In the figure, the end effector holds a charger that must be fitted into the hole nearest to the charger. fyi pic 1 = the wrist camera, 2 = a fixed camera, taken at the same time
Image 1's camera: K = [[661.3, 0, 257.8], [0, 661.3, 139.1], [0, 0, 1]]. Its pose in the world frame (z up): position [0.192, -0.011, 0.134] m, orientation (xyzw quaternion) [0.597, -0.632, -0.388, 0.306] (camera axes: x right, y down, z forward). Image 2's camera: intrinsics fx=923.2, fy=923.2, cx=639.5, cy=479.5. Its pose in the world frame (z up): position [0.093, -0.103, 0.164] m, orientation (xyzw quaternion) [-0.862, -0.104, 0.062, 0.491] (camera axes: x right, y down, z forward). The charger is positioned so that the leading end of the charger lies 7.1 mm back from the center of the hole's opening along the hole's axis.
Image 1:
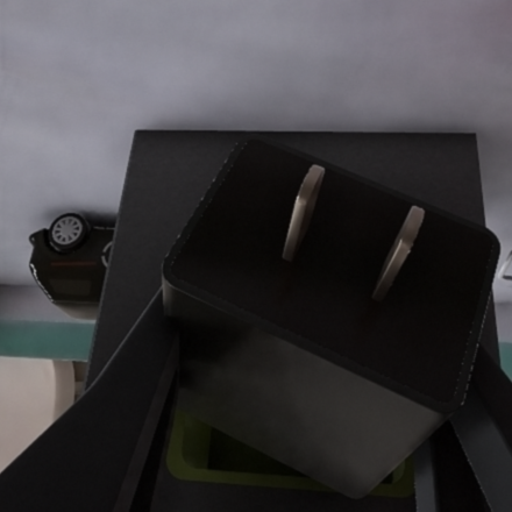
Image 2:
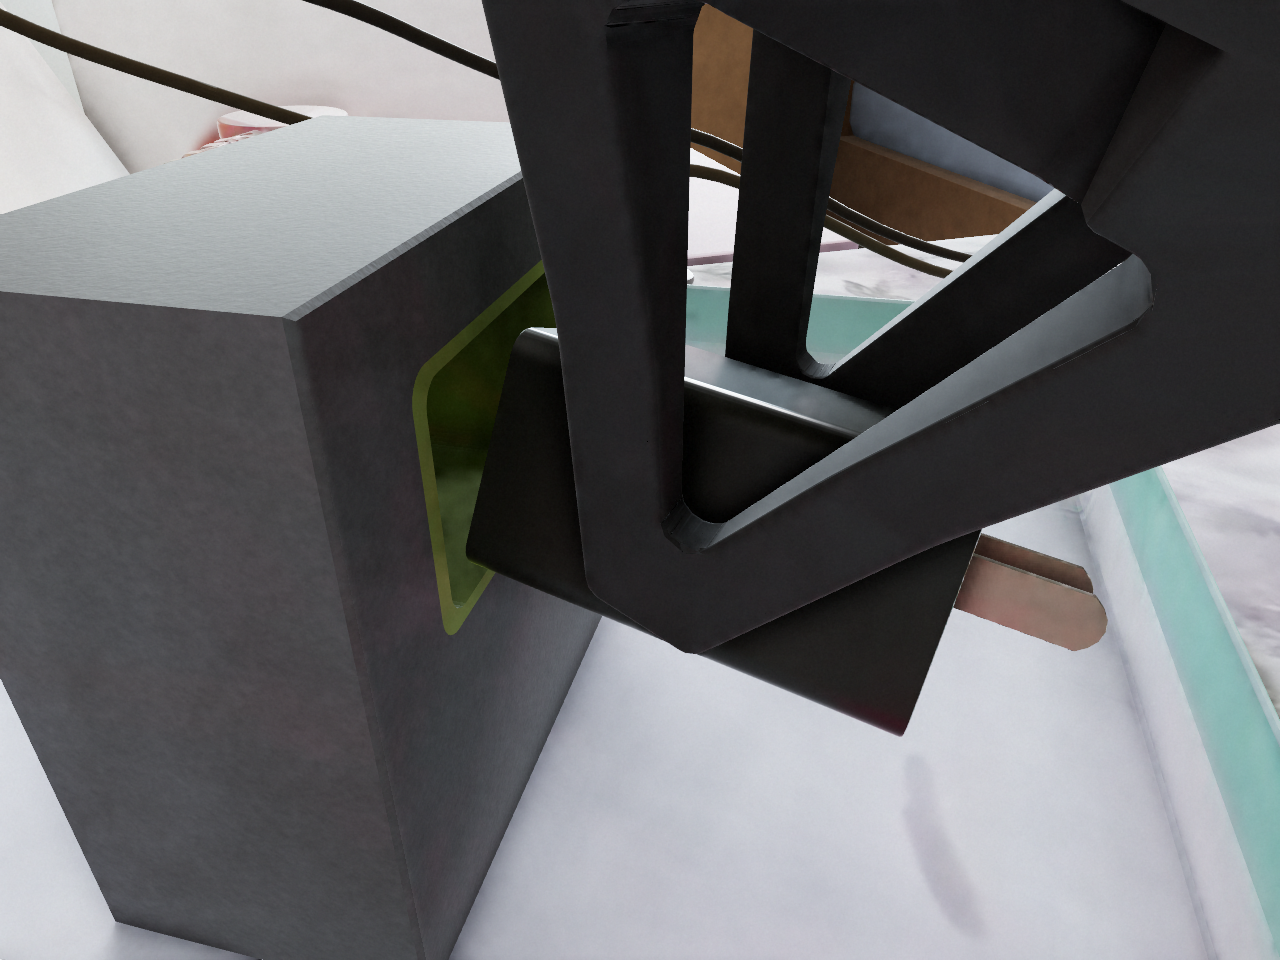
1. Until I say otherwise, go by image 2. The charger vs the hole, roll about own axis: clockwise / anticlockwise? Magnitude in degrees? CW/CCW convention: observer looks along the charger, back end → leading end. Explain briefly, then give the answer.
Across its leading end, its midline runs from (536, 531) to (588, 327)
Matched to the hole, that would run from (553, 519) to (571, 334)
So it's rolled about 20° clockwise
So: clockwise, 20°

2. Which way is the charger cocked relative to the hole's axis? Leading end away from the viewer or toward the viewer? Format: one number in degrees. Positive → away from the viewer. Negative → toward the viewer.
5

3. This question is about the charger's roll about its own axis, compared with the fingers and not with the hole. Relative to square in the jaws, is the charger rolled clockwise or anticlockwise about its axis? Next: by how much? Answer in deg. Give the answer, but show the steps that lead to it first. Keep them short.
Across its leading end, its midline runs from (536, 531) to (588, 327)
Square in the fingers, that would run from (552, 520) to (571, 333)
So it's rolled about 19° clockwise
So: clockwise, 19°

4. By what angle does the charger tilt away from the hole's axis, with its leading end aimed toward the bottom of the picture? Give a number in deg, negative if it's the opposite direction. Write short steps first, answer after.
Leading end at (561, 432)
50 mm back along its center line: (939, 565)
If it were straight, that would be at (957, 477)
The difference has a component of 87.3 px toward the bottom of the picture
At about 8.45 px/mm, that's 87.3 / 8.45 = 10.3 mm
Its back end leans asin(10.3 / 50) = 12° that way, so its leading end points toward the top of the picture
So: -12

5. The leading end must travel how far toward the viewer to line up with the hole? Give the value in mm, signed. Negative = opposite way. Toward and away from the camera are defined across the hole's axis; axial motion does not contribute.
0.5

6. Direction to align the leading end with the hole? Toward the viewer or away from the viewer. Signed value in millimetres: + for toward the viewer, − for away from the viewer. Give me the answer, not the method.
0.5
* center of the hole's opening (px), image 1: (293, 391)
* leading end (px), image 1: (289, 382)
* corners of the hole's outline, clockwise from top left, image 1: (198, 311), (400, 320), (405, 485), (179, 467)
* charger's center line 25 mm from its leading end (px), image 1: (308, 332)
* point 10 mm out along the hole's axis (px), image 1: (291, 381)
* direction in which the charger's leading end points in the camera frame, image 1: [-0.09, 0.62, 0.78]
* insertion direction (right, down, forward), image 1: [0.10, 0.52, 0.85]
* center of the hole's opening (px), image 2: (509, 425)
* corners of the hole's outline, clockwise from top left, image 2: (423, 385), (555, 262), (565, 451), (454, 619)
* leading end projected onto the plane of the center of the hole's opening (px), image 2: (510, 426)
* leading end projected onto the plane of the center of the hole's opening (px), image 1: (292, 389)

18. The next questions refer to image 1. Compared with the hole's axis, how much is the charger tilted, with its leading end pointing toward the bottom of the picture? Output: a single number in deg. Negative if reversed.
7
